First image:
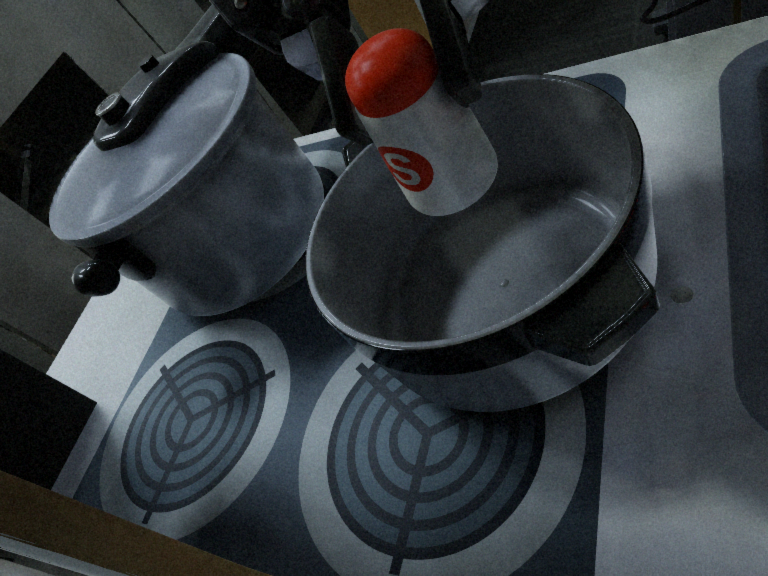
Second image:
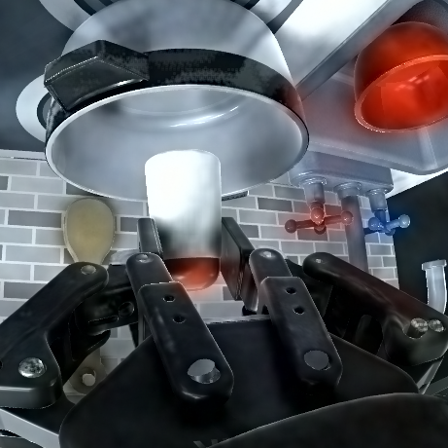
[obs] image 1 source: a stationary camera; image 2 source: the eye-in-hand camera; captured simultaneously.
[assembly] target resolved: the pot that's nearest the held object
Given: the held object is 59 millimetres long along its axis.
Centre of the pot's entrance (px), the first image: [453, 195]
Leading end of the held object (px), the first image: [452, 179]
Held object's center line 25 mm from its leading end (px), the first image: [423, 130]
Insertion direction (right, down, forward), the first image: [0.47, 0.56, 0.68]
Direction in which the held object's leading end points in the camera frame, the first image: [0.46, 0.51, 0.73]
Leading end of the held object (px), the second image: [182, 161]
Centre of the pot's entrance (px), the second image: [178, 161]
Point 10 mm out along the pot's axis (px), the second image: [179, 181]
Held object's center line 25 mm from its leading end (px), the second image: [185, 214]
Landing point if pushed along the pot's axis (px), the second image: [181, 156]
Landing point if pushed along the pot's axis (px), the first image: [455, 183]

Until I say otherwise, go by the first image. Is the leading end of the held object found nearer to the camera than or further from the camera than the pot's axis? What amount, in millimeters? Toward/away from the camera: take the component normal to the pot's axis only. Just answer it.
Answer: 4.9 mm further

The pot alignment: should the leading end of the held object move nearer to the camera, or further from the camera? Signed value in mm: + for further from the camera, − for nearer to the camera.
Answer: -4.9

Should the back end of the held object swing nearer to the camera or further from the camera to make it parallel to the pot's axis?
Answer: Further

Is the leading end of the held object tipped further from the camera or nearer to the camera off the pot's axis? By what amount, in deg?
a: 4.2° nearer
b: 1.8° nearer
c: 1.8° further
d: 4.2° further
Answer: d

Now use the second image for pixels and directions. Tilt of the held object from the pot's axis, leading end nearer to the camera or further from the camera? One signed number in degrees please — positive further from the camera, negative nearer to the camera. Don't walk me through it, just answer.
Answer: -4.2

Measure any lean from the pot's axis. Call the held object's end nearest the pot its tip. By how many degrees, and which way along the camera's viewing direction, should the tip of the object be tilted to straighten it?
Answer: 4.2° away from the camera

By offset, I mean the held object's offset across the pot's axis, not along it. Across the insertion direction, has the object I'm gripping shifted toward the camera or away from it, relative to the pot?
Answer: It has shifted toward the camera.
